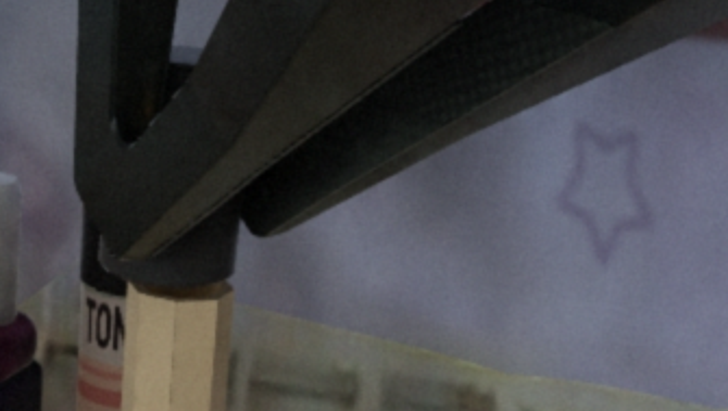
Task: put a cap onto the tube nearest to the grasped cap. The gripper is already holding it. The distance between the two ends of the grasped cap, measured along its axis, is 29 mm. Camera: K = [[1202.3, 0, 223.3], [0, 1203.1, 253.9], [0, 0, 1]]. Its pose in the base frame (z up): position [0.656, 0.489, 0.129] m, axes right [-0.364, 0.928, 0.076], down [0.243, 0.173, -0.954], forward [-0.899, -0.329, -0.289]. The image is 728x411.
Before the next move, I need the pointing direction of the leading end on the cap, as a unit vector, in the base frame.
[0.01, -0.02, -1.00]

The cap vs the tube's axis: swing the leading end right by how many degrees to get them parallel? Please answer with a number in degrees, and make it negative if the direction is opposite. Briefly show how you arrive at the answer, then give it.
Leading end at (166, 268)
20 mm back along its center line: (178, 123)
If it were straight, that would be at (176, 123)
The difference has a component of 2.7 px right
At about 7.63 px/mm, that's 2.7 / 7.63 = 0.4 mm
Its top leans asin(0.4 / 20) = 1° that way, so its leading end points left
=> 1

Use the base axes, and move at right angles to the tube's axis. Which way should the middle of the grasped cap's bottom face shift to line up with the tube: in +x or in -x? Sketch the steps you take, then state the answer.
Move right ≈ 2.0 mm, along [-0.38, 0.92, 0.00]
Move away from the camera ≈ -3.0 mm, along [-0.92, -0.38, 0.00]
x: 2.0 × -0.38 + -3.0 × -0.92 = 2.0 mm
=> +x

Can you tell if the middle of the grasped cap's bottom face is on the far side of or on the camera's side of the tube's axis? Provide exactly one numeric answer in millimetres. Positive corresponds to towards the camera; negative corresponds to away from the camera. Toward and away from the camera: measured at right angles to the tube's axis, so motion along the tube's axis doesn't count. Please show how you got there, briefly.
Leading end at (166, 268), tube at (180, 284)
Gap along the axis ≈ 1.2 mm
Pushed straight on, it lands at (166, 276)
Its miss has a component of 7.0 px away from the camera
Scale that way ≈ 2.31 px/mm
Offset = 7.0 / 2.31 = 3.0 mm
=> -3.0

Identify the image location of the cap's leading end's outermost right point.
(234, 273)

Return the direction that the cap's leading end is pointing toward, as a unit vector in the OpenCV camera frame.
[-0.09, 0.95, 0.29]
